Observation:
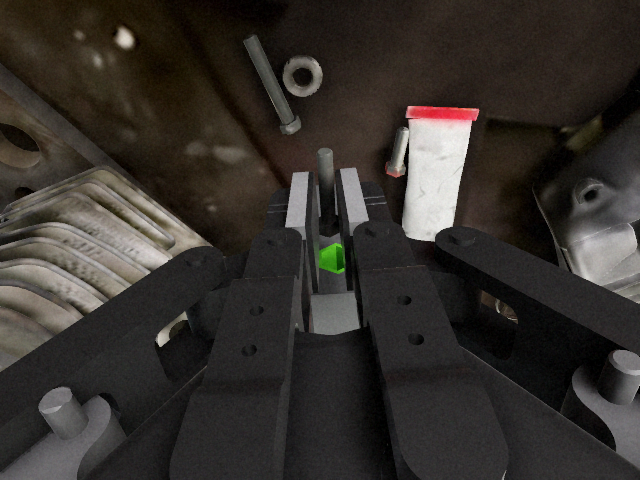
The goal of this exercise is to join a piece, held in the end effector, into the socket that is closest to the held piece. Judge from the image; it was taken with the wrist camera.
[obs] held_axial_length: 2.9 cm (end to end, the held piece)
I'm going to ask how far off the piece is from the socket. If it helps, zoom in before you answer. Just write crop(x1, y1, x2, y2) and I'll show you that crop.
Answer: crop(220, 100, 460, 340)
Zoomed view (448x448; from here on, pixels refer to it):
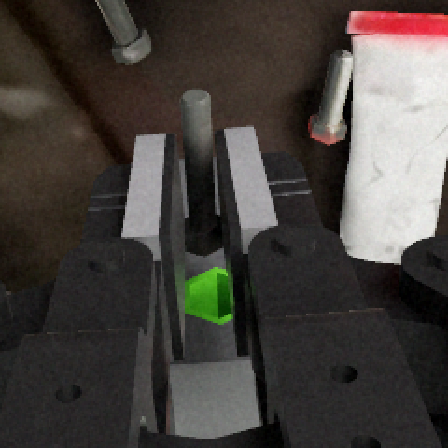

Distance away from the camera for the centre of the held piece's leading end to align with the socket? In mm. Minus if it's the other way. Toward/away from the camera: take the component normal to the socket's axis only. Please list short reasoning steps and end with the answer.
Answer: Leading end at [203, 243], socket at [218, 294]
Gap along the axis ≈ 17.8 mm
Pushed straight in, it lands at [207, 309]
Its miss has a component of 14.2 px closer to the camera
Scale that way ≈ 3.59 px/mm
Offset = 14.2 / 3.59 = 4.0 mm
Final answer: 4.0

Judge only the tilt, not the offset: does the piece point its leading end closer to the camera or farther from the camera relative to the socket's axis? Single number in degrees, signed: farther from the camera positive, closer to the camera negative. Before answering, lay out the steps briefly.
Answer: If it were straight, the piece would be seen about 48° from end-on
It's seen about 54° from end-on
Its tail end leans 54 - 48 = 6° farther from the camera, so its leading end points closer to the camera
Final answer: -6

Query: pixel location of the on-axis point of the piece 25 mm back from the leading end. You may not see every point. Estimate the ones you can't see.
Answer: [194, 122]

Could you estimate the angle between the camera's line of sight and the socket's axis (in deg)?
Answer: 44°

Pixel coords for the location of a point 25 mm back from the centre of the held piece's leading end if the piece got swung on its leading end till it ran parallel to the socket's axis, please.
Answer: [197, 130]

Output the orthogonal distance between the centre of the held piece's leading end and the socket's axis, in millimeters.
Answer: 4.6 mm
